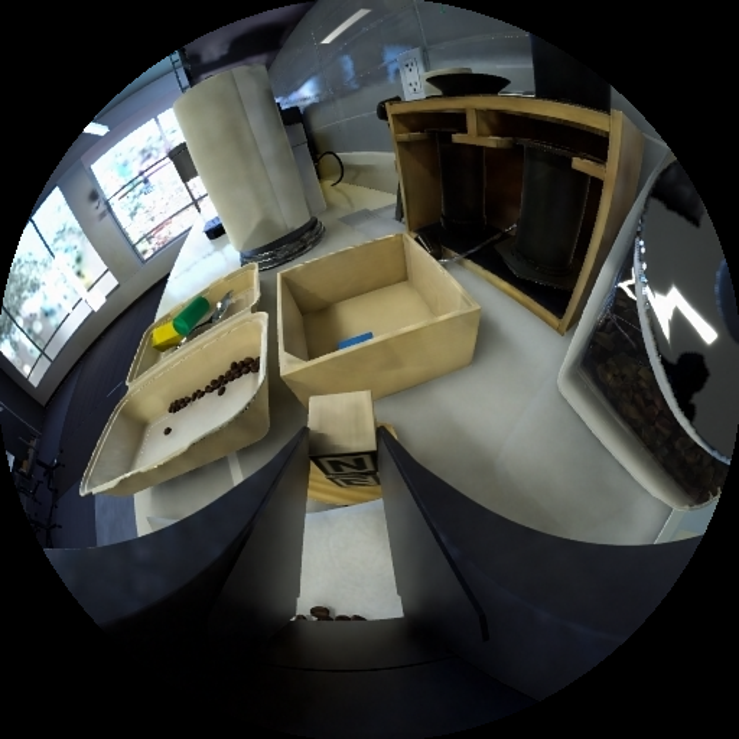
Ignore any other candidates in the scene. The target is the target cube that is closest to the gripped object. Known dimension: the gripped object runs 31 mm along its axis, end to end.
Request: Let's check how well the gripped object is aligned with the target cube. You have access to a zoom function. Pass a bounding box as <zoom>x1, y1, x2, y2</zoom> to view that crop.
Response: <zoom>280, 370, 430, 520</zoom>
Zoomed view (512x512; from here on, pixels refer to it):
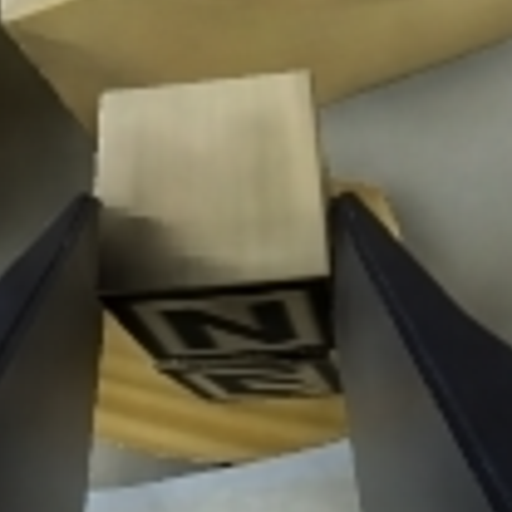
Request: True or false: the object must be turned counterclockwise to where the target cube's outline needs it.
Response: False
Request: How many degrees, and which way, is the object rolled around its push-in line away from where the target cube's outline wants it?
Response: 3° counterclockwise.
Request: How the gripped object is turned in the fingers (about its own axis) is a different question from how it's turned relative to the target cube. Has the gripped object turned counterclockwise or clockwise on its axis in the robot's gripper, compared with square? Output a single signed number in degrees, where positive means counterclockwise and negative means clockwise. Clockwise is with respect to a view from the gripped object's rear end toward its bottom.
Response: 1
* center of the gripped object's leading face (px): [245, 268]
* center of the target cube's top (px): [236, 277]
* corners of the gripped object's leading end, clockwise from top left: [155, 193], [330, 175], [348, 349], [154, 365]
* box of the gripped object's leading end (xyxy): [154, 175, 348, 365]
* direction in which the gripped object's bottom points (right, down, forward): [0.09, 0.63, 0.77]
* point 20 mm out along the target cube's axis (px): [200, 235]
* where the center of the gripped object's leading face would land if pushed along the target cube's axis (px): [254, 278]
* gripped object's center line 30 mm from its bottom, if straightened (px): [186, 193]
